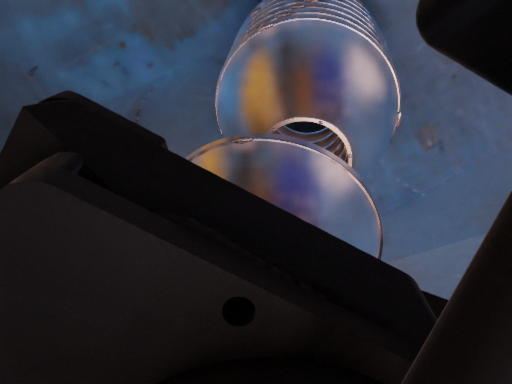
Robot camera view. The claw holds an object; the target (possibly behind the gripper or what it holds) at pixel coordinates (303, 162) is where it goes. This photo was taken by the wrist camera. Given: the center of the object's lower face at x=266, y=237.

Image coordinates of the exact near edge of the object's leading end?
x=275, y=132

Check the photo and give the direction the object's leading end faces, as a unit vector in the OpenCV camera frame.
[0.12, -0.51, 0.85]

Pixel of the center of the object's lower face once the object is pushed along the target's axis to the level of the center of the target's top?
x=270, y=205

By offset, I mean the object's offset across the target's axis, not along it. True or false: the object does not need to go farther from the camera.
True

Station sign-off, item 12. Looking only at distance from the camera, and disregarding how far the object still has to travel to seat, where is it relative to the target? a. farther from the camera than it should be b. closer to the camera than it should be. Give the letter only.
a

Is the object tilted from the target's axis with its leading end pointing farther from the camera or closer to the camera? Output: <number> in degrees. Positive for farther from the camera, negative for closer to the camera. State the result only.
0.6

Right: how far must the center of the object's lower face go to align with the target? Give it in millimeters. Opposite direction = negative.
9.2

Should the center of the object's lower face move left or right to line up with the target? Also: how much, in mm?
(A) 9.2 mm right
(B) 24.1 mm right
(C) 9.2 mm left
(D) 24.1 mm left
A

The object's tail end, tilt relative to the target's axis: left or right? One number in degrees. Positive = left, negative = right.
1.5
